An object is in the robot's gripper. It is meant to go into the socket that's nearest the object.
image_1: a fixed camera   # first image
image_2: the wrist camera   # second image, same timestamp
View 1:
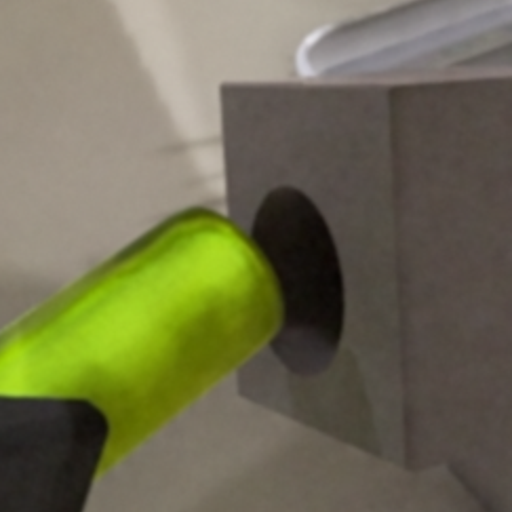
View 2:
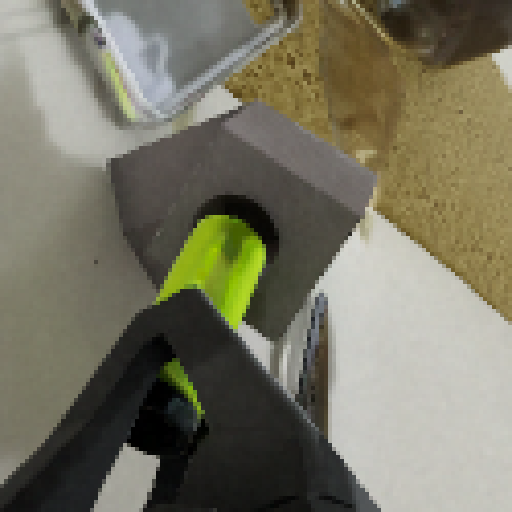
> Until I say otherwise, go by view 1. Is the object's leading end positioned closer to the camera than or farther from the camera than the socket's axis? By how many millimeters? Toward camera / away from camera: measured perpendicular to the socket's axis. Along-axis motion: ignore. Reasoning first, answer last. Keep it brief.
View 1: leading end at (234, 268), socket at (294, 281)
View 2: leading end at (230, 241), socket at (233, 239)
Let g be the gap along the axis, d the offset away from view 1's camera, and s the offset downward in view 1
s ≈ -2.5 mm
In view 1 it looks 6.2 mm out along the axis: 0.88 g + 0.47 d = 6.2
In view 2 it looks -0.1 mm across the axis (right is positive): -0.96 d + 0.29 s = -0.1
Solving: g = 7.4 mm, d = -0.7 mm
Final answer: Closer, 0.7 mm
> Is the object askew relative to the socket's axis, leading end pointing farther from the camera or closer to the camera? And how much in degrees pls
Farther, 3°
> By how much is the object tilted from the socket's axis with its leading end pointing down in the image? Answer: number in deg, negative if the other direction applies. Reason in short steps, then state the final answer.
Leading end at (234, 268)
20 mm back along its center line: (89, 375)
If it were straight, that would be at (55, 295)
The difference has a component of 84.2 px down in the image
At about 9.97 px/mm, that's 84.2 / 9.97 = 8.4 mm
Its rear end leans asin(8.4 / 20) = 25° that way, so its leading end points up in the image
Final answer: -25
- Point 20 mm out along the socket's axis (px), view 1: (126, 309)
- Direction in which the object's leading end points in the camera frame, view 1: [0.66, -0.50, 0.56]
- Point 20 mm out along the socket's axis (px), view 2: (208, 270)
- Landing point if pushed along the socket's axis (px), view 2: (239, 230)
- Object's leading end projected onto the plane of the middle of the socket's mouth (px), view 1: (293, 259)
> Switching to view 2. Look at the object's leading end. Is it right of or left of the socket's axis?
Right
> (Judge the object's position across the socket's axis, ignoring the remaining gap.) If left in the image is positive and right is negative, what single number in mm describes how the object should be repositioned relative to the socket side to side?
+1.4 mm
